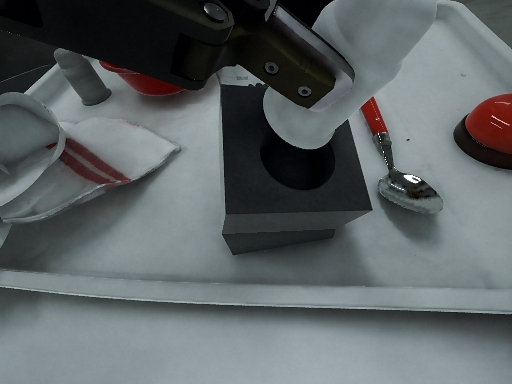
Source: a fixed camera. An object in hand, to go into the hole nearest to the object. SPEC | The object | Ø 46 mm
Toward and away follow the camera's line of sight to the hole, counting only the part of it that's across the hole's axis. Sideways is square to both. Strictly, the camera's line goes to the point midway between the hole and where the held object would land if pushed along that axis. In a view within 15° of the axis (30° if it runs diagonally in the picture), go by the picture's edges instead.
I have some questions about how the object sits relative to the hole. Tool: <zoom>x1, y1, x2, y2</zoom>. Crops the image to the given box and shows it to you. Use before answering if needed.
<zoom>140, 0, 450, 310</zoom>
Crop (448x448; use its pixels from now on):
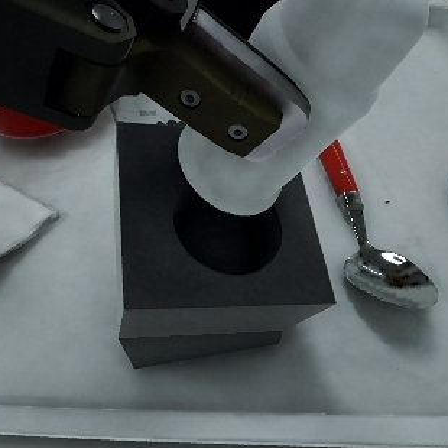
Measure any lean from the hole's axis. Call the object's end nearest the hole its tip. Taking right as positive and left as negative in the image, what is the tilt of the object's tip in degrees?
-10.8°
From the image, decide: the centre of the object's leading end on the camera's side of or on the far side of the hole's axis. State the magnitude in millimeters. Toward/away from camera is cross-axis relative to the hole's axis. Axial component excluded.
far side, 16.2 mm
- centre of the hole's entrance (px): [228, 222]
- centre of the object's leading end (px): [231, 163]
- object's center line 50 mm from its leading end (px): [325, 53]
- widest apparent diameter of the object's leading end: 116 px
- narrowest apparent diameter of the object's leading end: 82 px
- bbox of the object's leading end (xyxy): [177, 115, 279, 215]
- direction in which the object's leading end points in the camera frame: [-0.35, 0.31, 0.88]
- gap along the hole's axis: 12.4 mm
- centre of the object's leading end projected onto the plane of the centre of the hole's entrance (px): [221, 183]
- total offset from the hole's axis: 19.4 mm
